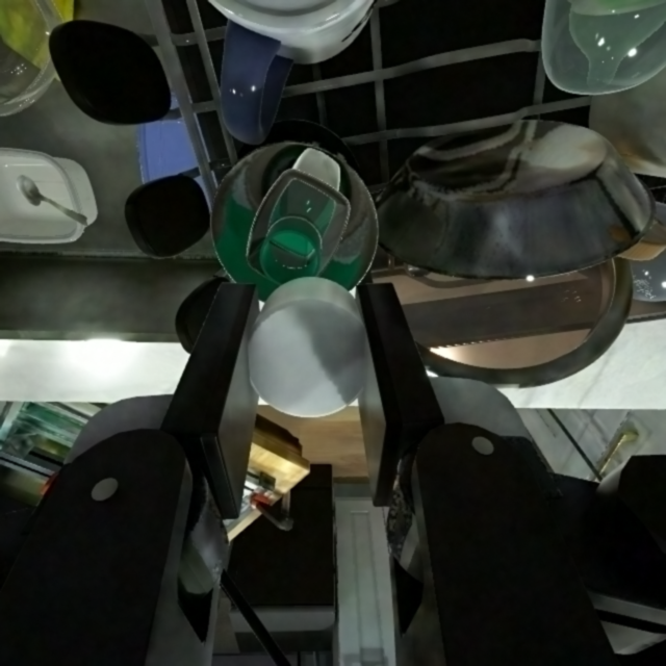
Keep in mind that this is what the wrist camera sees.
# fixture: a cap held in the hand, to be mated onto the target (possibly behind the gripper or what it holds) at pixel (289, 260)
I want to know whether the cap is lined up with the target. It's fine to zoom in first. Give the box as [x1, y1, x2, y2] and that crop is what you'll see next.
[150, 130, 450, 430]
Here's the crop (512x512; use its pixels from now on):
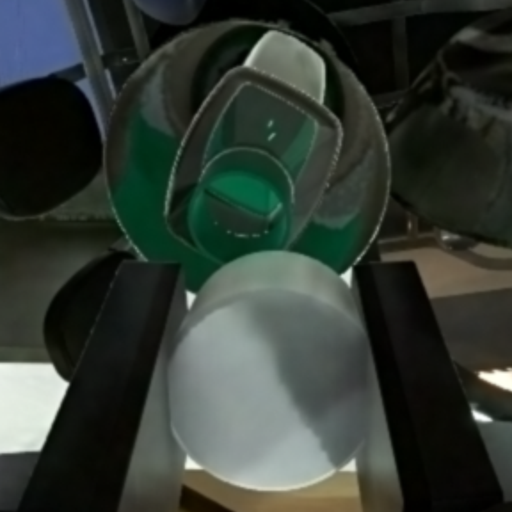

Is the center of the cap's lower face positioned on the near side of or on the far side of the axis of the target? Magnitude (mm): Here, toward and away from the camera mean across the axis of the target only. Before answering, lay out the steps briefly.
Leading end at (276, 338), target at (239, 222)
Gap along the axis ≈ 46.5 mm
Pushed straight on, it lands at (284, 215)
Its miss has a component of 14.4 px to the near side
Scale that way ≈ 4.88 px/mm
Offset = 14.4 / 4.88 = 3.0 mm
=> Near side, 3.0 mm

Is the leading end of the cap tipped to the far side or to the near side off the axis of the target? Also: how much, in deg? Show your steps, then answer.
If it were straight, the cap would be seen about 31° from end-on
It's seen about 20° from end-on
Its rear end leans 31 - 20 = 11° to the near side, so its leading end points to the far side
=> Far side, 11°
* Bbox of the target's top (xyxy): [187, 171, 290, 269]
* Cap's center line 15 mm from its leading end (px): (272, 386)
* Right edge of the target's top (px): (290, 231)
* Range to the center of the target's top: 12.3 cm
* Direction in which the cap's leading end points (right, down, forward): [-0.03, -0.35, 0.94]
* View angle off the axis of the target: 21°
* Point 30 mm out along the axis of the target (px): (222, 291)
